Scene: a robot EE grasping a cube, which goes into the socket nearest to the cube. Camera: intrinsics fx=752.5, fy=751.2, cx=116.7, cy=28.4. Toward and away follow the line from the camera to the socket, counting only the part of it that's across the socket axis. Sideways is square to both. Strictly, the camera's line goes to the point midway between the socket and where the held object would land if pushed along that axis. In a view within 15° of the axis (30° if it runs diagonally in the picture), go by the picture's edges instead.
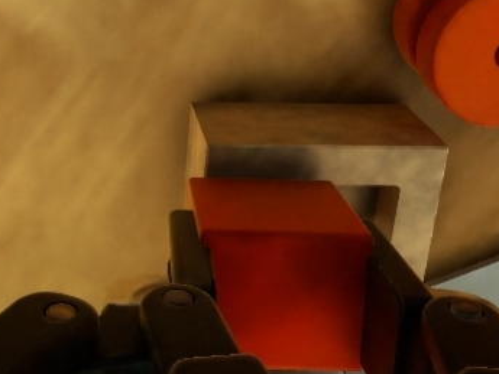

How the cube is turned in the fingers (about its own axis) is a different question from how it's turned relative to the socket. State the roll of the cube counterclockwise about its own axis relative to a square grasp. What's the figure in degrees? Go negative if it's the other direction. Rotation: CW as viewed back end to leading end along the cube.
1

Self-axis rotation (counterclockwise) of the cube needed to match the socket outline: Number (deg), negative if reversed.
-1

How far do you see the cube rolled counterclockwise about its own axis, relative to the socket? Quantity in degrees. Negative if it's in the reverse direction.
1

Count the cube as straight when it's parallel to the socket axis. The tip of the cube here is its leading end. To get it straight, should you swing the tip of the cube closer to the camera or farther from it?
closer

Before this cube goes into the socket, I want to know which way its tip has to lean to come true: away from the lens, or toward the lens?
Toward the lens

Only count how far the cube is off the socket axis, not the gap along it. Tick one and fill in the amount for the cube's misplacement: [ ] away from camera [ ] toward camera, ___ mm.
Toward camera, 12 mm

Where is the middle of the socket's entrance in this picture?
(312, 247)

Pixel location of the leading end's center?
(257, 236)

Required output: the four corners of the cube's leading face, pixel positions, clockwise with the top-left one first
(188, 175), (332, 178), (325, 295), (184, 291)

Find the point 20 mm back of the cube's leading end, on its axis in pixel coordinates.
(272, 274)

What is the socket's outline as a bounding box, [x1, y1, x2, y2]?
[227, 184, 401, 306]

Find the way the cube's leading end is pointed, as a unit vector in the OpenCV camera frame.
[0.03, -0.13, 0.99]

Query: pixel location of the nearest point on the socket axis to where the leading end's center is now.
(317, 258)

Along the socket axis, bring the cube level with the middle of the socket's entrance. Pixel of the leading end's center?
(253, 225)

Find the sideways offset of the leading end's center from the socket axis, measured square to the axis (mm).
16
